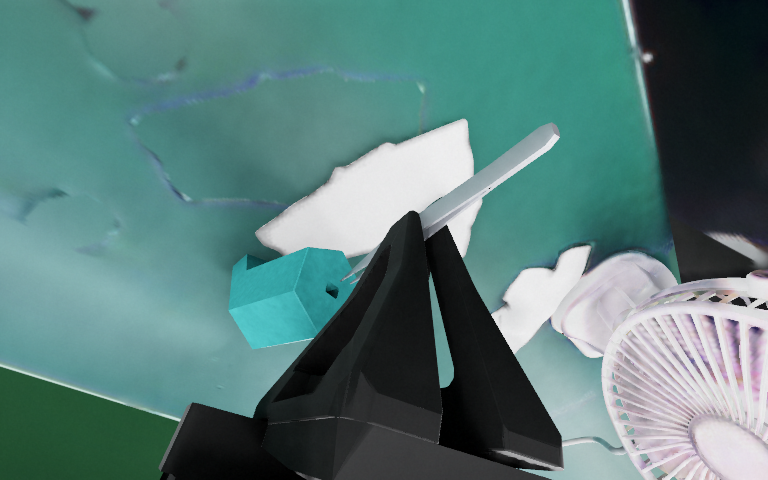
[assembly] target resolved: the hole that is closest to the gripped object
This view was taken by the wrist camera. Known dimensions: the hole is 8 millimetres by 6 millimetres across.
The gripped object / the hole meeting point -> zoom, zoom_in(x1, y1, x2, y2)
zoom_in(310, 250, 410, 350)
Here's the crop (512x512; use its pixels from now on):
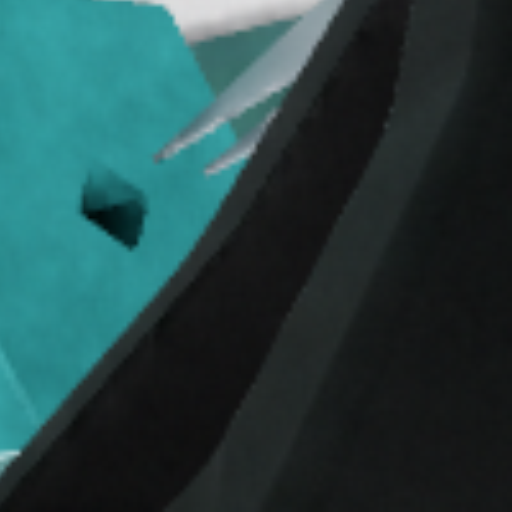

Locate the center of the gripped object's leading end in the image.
(181, 166)

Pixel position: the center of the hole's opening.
(114, 204)

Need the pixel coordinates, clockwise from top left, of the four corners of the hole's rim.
(92, 155), (149, 197), (135, 253), (76, 212)

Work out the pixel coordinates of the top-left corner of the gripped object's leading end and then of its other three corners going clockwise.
(152, 154), (210, 170), (209, 178), (151, 162)

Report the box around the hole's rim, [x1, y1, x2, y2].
[76, 155, 149, 253]

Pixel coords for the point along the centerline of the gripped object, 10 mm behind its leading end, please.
(230, 130)

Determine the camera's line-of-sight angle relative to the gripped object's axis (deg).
33

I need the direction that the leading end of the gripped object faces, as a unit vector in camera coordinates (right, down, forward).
[-0.53, 0.41, 0.74]

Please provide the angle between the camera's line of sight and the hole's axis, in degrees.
48

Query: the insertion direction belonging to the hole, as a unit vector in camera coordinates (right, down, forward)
[-0.80, 0.28, 0.53]

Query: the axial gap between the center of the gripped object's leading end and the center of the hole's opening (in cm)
0.3

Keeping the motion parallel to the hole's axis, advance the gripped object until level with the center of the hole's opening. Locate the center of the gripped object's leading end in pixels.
(158, 172)

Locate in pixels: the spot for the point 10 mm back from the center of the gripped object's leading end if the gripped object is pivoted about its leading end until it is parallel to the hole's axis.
(262, 142)

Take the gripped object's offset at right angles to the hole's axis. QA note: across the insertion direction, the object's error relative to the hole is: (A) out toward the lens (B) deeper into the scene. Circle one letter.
B

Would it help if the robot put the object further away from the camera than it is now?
No

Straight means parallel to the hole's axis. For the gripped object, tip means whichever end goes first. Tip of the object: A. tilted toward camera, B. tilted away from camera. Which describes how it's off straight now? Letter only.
B

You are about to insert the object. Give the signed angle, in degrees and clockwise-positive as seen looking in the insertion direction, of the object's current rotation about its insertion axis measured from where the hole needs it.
-10°

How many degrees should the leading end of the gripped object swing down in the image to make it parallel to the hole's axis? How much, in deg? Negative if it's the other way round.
-11

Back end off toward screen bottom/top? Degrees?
Toward screen top, 11°

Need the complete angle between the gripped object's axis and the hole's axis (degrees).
22
